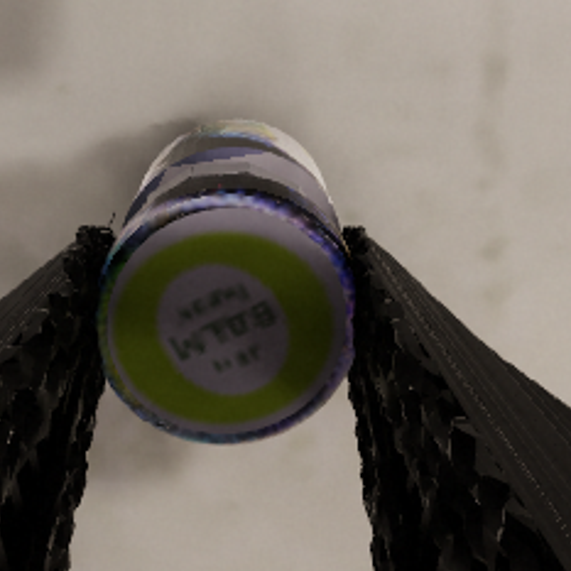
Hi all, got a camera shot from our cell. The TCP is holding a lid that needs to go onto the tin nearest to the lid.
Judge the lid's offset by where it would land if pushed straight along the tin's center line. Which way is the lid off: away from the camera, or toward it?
away
